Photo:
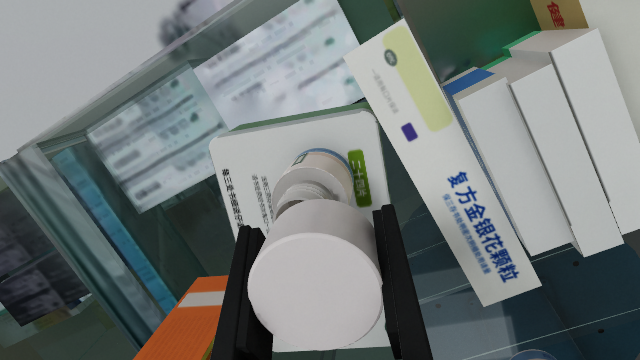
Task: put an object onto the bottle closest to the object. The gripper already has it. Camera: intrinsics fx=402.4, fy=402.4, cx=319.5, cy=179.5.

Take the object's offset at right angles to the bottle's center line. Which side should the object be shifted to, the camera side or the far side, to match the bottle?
The far side, 14.6 mm.
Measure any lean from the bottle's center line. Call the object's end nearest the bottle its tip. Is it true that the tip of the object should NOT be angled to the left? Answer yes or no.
yes
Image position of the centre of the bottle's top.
[300, 223]
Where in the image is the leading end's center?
[323, 251]
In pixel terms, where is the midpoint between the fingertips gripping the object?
[321, 235]
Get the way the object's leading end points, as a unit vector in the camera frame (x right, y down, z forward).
[0.10, -0.32, 0.94]
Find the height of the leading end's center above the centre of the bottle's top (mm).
40.9
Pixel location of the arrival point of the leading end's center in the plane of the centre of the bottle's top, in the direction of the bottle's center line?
[336, 206]
